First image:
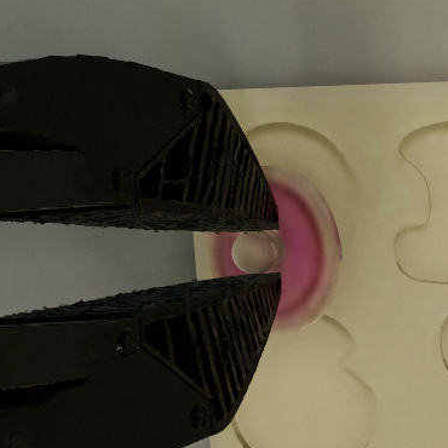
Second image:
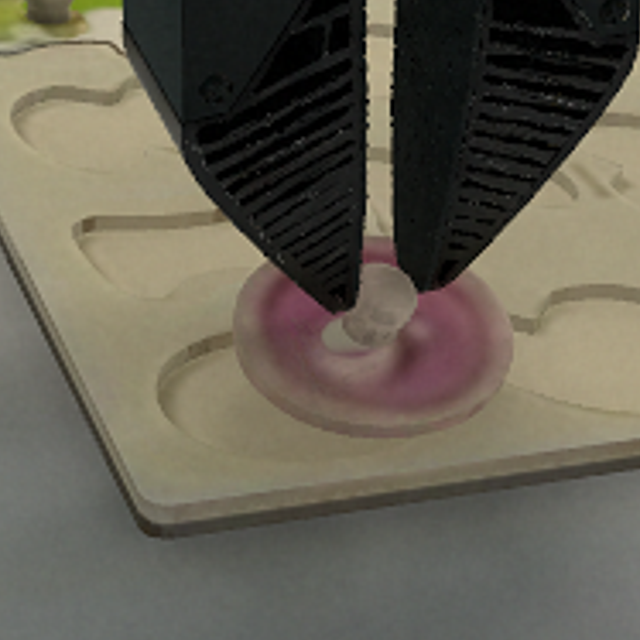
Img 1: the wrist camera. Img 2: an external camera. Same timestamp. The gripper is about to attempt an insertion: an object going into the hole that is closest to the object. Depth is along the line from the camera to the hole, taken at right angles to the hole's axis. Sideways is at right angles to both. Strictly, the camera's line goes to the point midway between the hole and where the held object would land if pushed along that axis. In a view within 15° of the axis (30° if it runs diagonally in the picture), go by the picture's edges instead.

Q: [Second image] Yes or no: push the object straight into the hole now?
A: No. Tilt the object's rear end 8° left and 17° to the far side, pivoting on its leading end. Move the object 10.6 mm left and 3.4 mm to the near side. Then push it straight in.
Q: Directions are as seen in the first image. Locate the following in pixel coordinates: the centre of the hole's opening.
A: (284, 205)
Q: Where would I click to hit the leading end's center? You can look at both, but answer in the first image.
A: (275, 249)
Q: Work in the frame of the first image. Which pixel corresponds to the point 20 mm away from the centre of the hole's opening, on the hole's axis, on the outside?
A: (260, 212)
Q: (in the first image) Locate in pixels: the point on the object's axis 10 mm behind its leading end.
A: (250, 255)
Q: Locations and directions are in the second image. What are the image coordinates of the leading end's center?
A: (374, 342)
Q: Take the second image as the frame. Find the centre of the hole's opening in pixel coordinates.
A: (301, 389)
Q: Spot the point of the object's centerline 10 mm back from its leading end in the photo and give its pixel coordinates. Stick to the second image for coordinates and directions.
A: (388, 300)
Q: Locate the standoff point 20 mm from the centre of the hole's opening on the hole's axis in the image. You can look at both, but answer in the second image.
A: (311, 277)
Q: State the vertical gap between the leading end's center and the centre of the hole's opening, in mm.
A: 7.7
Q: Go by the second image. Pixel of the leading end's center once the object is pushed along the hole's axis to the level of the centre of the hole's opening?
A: (369, 384)
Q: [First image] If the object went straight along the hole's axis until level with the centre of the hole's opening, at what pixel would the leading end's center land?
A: (284, 245)
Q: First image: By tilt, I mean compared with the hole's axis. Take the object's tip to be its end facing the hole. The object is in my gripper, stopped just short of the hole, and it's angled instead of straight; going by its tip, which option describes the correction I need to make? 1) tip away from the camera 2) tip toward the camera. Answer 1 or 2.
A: 1
